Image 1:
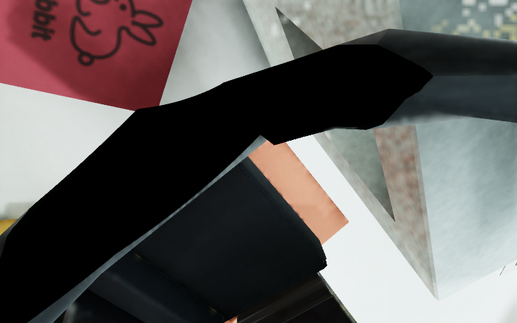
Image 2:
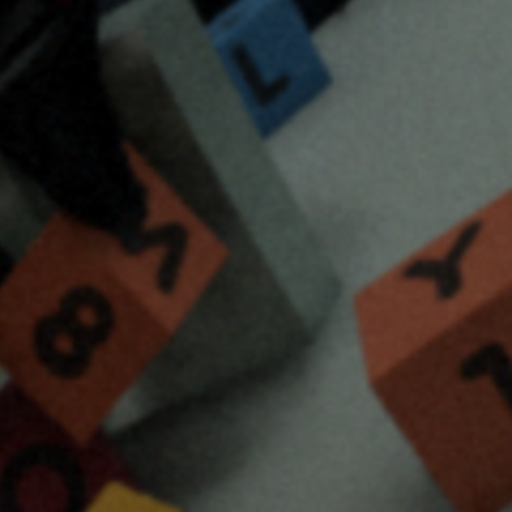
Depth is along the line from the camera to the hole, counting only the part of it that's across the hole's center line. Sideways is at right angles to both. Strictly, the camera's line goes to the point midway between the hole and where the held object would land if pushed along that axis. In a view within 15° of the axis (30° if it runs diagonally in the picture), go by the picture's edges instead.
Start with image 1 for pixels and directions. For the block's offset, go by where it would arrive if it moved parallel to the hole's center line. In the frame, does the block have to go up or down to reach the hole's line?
It has to go up in the frame.
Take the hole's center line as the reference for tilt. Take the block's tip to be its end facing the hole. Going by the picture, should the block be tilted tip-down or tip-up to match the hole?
tip-down
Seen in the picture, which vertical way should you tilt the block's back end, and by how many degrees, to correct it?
Up, 12°
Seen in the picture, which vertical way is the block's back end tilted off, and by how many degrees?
Down, 12°
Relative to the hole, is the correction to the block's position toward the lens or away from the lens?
Toward the lens
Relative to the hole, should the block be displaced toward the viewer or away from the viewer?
Toward the viewer
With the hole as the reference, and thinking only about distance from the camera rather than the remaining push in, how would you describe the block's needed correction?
Closer to the camera
